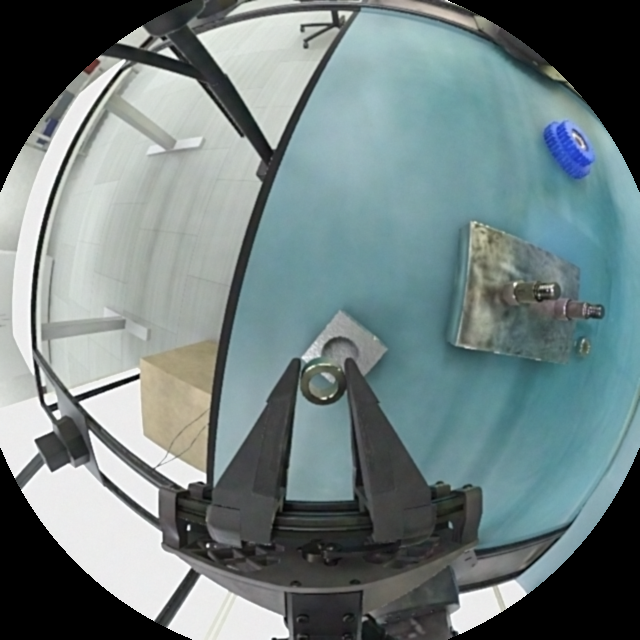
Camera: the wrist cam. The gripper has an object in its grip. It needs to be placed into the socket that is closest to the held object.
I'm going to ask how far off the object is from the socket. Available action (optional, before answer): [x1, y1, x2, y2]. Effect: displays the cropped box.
[280, 310, 390, 420]
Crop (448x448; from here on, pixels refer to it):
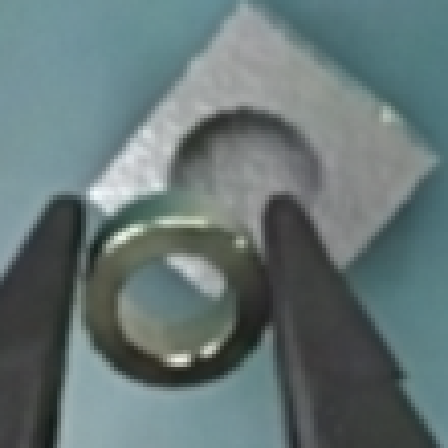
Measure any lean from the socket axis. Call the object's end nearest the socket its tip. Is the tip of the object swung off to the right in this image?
No.
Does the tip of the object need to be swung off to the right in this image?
Yes.
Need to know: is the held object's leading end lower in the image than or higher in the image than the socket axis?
lower
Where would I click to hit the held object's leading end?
(172, 272)
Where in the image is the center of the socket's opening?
(243, 185)
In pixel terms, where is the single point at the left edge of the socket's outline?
(166, 183)
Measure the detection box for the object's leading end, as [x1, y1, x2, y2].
[84, 189, 259, 349]
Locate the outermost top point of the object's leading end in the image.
(173, 189)
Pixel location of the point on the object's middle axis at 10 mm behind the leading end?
(175, 302)
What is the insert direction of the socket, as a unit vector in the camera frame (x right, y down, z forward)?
[0.13, -0.07, 0.99]
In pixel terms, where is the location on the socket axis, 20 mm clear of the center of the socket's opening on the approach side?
(237, 213)
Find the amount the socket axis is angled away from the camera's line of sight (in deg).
13
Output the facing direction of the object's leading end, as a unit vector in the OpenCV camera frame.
[-0.03, -0.17, 0.98]
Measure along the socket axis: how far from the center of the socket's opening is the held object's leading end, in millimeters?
Hard to tell from nearly end-on: about 21 to 38 mm. A look from the side would help.
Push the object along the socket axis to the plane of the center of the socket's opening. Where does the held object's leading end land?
(196, 213)
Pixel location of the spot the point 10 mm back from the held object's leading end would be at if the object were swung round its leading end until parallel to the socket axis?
(163, 295)
